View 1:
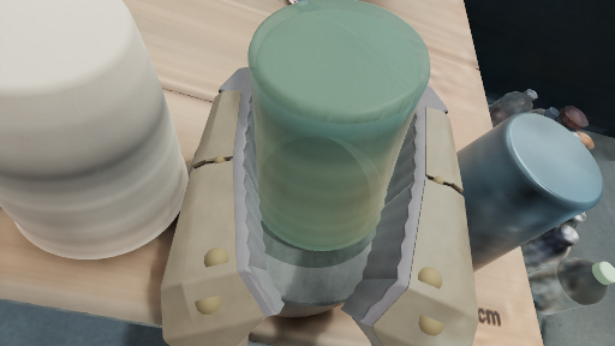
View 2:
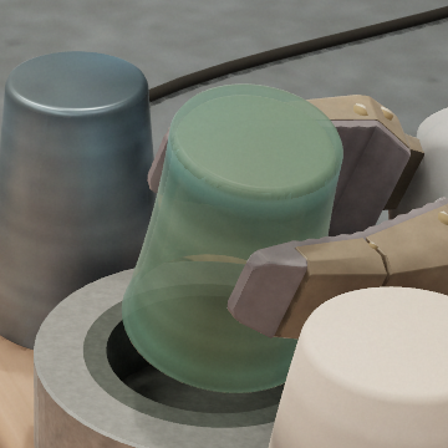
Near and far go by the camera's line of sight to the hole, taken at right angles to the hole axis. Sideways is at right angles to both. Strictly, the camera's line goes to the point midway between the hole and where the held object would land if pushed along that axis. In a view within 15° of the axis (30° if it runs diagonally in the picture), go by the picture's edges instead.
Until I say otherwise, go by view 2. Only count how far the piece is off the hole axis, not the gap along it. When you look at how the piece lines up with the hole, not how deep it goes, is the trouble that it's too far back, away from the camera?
Yes
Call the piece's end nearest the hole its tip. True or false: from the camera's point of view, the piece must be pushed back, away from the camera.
False
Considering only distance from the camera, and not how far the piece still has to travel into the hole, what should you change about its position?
Move it closer to the camera
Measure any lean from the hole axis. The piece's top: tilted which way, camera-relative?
Toward the camera.
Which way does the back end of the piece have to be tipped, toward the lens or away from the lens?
Away from the lens
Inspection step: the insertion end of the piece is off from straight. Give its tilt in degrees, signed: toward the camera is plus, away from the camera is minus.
-12°
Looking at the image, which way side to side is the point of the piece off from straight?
Left
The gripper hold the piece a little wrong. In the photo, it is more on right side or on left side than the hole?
Right side
